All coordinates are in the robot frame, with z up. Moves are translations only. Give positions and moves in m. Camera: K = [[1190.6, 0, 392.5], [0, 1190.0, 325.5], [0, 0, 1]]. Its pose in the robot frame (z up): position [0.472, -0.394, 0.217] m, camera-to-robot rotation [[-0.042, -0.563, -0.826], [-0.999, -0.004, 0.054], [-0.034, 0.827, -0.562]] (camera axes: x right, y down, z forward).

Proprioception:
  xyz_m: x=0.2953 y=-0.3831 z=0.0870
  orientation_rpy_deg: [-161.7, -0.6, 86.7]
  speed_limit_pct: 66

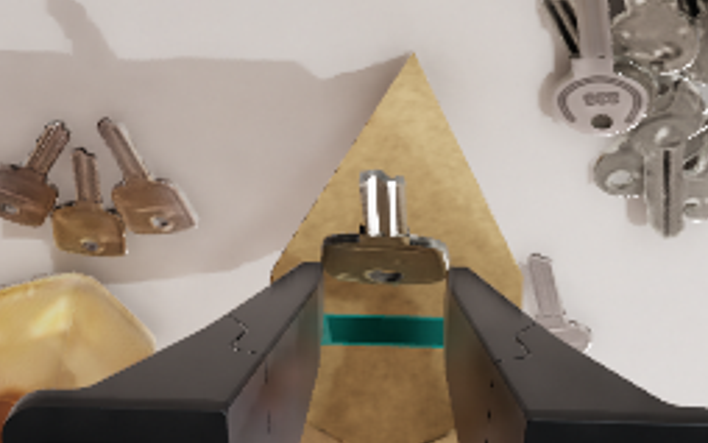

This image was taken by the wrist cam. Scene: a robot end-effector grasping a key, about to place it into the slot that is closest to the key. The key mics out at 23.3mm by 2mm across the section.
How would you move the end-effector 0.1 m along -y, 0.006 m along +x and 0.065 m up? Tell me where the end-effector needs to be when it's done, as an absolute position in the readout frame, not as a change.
x=0.3013 y=-0.4831 z=0.1520
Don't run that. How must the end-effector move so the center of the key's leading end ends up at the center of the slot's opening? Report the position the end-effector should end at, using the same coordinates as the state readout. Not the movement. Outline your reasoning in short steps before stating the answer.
Now at x=0.2953 y=-0.3831 z=0.0870
Move by x=-0.0199 y=0.0000 z=-0.0021
x: 0.2953 - 0.0199 = 0.2754
y: -0.3831 + 0.0000 = -0.3831
z: 0.0870 - 0.0021 = 0.0849
Answer: x=0.2754 y=-0.3831 z=0.0849
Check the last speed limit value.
66%
